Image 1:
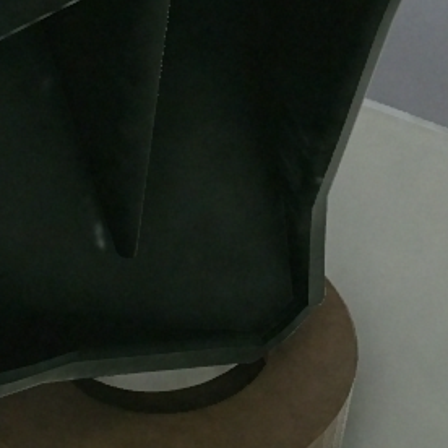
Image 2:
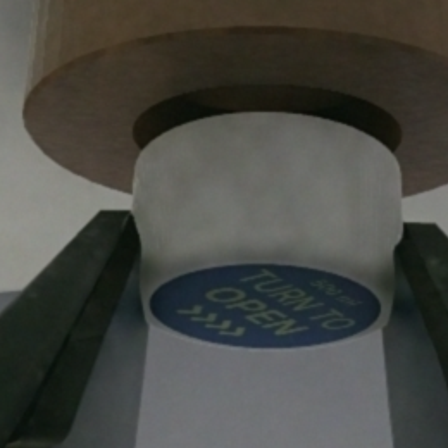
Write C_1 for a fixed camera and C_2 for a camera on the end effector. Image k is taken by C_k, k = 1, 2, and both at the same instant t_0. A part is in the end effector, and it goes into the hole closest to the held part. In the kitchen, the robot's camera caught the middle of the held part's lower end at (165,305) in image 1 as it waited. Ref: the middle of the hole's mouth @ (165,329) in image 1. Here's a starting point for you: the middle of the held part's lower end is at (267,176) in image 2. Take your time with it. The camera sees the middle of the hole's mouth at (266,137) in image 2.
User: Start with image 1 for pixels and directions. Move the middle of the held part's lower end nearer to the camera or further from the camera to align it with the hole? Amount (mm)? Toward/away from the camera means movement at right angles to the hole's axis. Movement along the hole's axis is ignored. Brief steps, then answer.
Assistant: Image 1: leading end at (165,305), hole at (165,329)
Image 2: leading end at (267,176), hole at (266,137)
Let g be the gap along the axis, d the offset away from image 1's camera, and s the offset to the right in image 1
s ≈ -0.2 mm
In image 1 it looks 3.4 mm out along the axis: 0.72 g + 0.7 d = 3.4
In image 2 it looks 0.1 mm across the axis (right is positive): 0.81 d - 0.59 s = 0.1
Solving: g = 4.7 mm, d = 0.0 mm
=> 0.0 mm

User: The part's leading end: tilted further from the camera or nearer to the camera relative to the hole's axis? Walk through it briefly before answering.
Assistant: If it were straight, the part would be seen about 47° from end-on
It's seen about 43° from end-on
Its rear end leans 47 - 43 = 4° nearer to the camera, so its leading end points further from the camera
=> Further

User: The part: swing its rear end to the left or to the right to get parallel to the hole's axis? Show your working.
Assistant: Leading end at (165,305)
10 mm back along its center line: (159,254)
If it were straight, that would be at (167,250)
The difference has a component of 7.2 px to the left
At about 7.6 px/mm, that's 7.2 / 7.6 = 0.9 mm
Its rear end leans asin(0.9 / 10) = 5° that way, so its leading end points to the right
=> Right
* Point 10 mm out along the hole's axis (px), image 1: (167,277)
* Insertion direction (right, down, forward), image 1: [-0.15, 0.82, 0.56]
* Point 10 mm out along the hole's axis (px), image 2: (265,221)
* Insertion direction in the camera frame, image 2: [0.02, -0.90, 0.44]
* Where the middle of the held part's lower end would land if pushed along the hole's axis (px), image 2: (267,137)
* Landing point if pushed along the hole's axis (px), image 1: (164,329)
